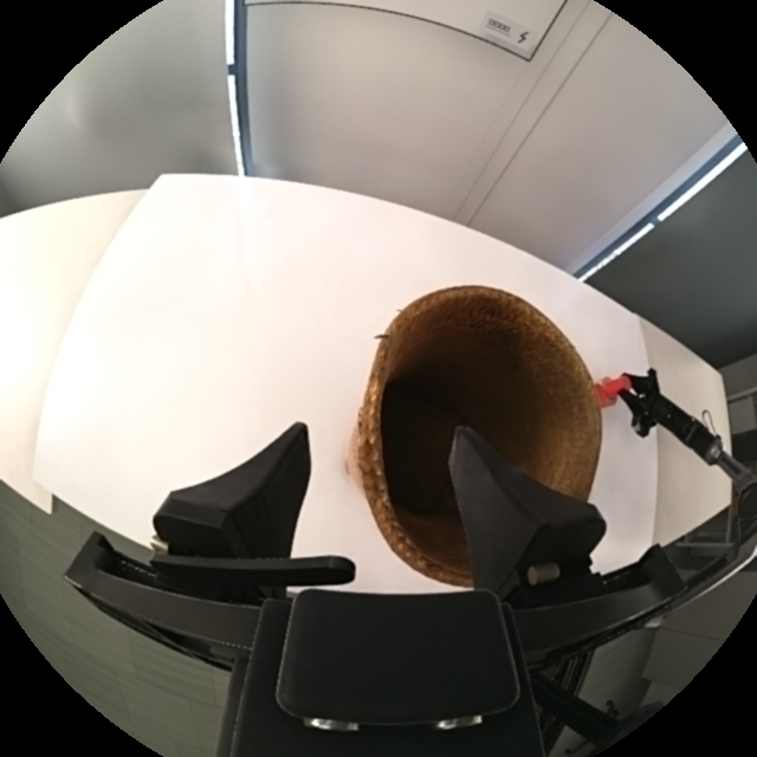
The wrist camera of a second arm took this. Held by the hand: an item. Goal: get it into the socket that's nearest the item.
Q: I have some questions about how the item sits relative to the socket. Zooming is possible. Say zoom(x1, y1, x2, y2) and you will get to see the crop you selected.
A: zoom(560, 340, 680, 460)
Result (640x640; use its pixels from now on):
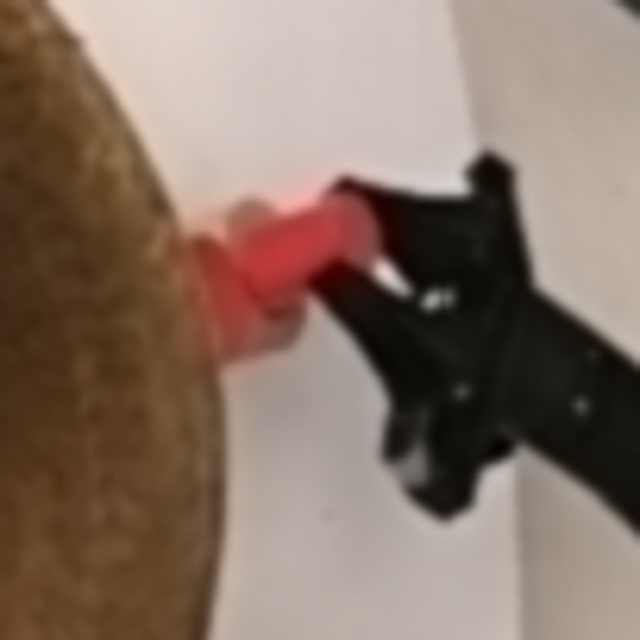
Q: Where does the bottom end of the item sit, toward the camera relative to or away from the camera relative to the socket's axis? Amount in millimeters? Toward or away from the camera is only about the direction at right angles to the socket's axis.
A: Hard to tell from this view: probably between 17 mm toward and 4 mm away. I'd look again from closer, or from another side.
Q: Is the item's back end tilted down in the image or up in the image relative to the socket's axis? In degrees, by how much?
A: down, 1°
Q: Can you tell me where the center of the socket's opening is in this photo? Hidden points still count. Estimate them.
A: [268, 272]
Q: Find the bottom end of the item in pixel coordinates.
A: [267, 265]
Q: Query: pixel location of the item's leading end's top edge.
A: [256, 223]
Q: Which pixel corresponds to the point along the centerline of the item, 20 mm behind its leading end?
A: [303, 253]
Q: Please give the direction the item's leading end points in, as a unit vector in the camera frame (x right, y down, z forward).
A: [-0.19, 0.27, 0.94]
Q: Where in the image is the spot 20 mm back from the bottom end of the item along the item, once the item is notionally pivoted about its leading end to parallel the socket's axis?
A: [304, 252]
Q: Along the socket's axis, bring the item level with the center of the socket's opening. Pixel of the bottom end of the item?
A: [263, 266]
